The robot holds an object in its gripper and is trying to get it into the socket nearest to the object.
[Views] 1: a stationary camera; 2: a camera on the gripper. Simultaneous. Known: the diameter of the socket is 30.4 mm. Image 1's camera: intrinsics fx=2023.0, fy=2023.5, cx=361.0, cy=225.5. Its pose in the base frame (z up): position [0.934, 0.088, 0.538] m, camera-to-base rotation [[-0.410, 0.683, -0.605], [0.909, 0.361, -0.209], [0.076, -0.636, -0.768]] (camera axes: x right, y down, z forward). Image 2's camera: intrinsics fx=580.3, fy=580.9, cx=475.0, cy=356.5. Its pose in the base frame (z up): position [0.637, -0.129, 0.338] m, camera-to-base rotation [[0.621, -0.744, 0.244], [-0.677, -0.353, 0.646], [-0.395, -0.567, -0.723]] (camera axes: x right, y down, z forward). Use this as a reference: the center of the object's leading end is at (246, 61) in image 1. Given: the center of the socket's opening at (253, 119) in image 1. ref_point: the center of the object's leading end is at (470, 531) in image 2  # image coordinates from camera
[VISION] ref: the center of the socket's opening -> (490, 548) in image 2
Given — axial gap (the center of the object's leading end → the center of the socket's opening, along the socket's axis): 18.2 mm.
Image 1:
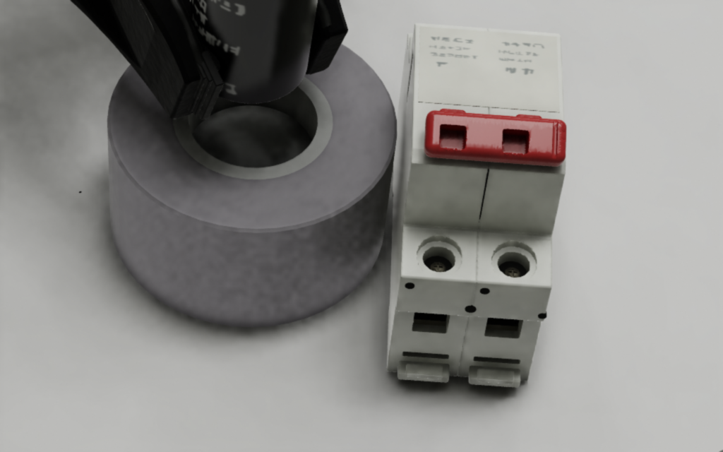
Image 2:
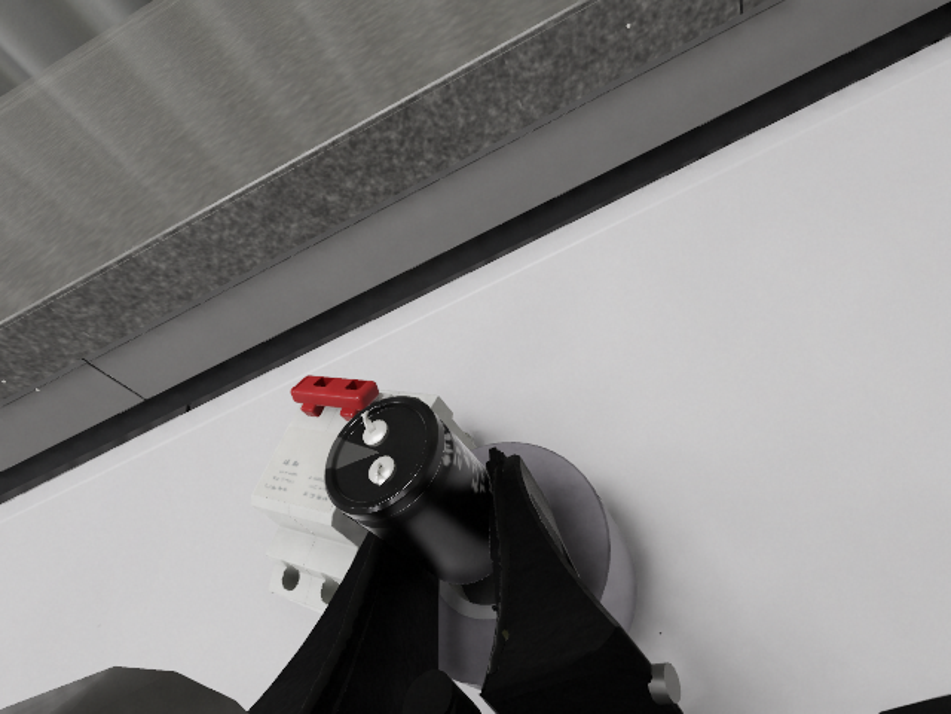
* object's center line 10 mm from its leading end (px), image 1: (250, 31)
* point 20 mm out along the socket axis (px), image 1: (256, 59)
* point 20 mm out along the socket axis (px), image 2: (461, 523)
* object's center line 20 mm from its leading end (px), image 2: (432, 498)
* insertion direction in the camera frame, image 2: [0.39, 0.57, 0.72]
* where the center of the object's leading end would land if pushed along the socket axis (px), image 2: (495, 553)
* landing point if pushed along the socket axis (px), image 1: (244, 115)
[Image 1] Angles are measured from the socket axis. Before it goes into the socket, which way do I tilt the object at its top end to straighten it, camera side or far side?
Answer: Far side
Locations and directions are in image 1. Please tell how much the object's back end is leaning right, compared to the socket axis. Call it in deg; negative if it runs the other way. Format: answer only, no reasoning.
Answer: 3
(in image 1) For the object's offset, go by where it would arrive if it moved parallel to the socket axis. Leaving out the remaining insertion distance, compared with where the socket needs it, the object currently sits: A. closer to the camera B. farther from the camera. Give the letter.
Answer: B
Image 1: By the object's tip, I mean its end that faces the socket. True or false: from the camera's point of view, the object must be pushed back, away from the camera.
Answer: False
